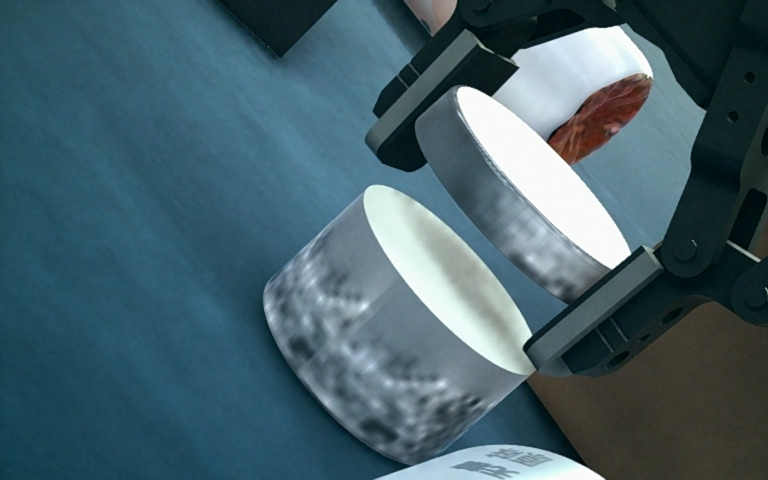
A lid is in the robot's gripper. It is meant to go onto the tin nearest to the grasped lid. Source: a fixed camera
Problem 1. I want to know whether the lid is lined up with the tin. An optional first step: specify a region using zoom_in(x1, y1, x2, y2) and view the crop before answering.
zoom_in(220, 40, 660, 480)
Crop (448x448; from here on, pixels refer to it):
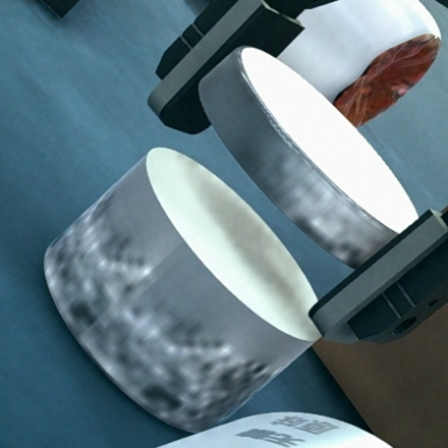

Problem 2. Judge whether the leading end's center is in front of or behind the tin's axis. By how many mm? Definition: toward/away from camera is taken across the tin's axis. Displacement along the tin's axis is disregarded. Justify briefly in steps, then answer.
Leading end at (293, 176), tin at (236, 242)
Gap along the axis ≈ 19.3 mm
Pushed straight on, it lands at (233, 230)
Its miss has a component of 6.0 px away from the viewer
Scale that way ≈ 1.24 px/mm
Offset = 6.0 / 1.24 = 4.8 mm
So: 4.8 mm behind

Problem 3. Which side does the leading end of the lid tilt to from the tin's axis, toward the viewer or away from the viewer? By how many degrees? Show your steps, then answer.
Leading end at (293, 176)
10 mm back along its center line: (324, 146)
If it were straight, that would be at (324, 147)
The difference has a component of 0.1 px away from the viewer
At about 0.98 px/mm, that's 0.1 / 0.98 = 0.1 mm
Its rear end leans asin(0.1 / 10) = 1° that way, so its leading end points toward the viewer
So: 1° toward

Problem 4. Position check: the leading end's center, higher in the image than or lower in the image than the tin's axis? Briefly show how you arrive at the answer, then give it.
Leading end at (293, 176), tin at (236, 242)
Gap along the axis ≈ 19.3 mm
Pushed straight on, it lands at (233, 230)
Its miss has a component of 10.7 px toward the top of the picture
Scale that way ≈ 4.31 px/mm
Offset = 10.7 / 4.31 = 2.5 mm
So: higher

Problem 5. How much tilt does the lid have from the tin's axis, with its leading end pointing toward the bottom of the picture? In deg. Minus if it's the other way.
1

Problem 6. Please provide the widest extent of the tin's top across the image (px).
254

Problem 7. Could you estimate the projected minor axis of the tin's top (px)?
73

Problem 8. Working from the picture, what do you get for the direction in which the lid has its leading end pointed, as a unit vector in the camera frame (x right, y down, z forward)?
[-0.69, 0.66, 0.29]

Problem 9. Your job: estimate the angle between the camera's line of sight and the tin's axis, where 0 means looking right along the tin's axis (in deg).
73

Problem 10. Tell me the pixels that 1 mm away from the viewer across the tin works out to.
1.2

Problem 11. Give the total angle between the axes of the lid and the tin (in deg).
1
